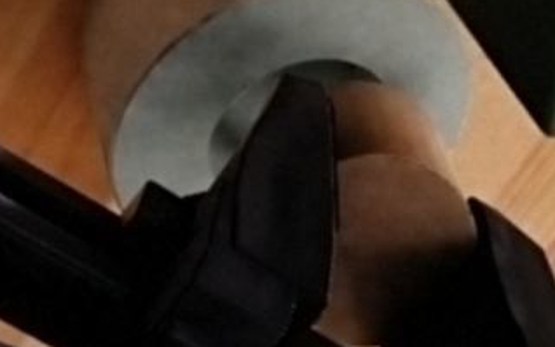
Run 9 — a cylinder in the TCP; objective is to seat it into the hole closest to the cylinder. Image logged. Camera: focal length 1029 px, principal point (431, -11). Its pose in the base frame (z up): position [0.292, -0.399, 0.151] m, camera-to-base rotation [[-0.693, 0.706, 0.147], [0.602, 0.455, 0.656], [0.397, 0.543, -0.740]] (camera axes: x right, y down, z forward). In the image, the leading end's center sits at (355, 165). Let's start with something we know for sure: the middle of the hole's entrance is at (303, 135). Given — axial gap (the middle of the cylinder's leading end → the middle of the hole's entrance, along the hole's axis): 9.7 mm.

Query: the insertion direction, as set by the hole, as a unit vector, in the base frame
[0.00, 0.00, -1.00]
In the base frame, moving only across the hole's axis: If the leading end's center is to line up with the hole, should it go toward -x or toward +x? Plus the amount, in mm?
4.3 mm +x
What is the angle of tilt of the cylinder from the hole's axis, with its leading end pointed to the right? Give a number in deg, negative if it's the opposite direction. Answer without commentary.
8
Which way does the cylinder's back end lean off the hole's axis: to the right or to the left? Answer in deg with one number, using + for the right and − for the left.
-8
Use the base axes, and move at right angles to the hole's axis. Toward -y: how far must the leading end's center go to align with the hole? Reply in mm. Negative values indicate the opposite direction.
3.4
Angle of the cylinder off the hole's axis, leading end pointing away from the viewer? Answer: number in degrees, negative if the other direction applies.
24
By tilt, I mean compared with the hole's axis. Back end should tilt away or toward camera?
away
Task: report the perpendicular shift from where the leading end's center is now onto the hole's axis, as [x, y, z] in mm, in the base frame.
[4.3, -3.4, 0.0]
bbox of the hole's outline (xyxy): [208, 59, 392, 206]
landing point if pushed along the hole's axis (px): (335, 125)
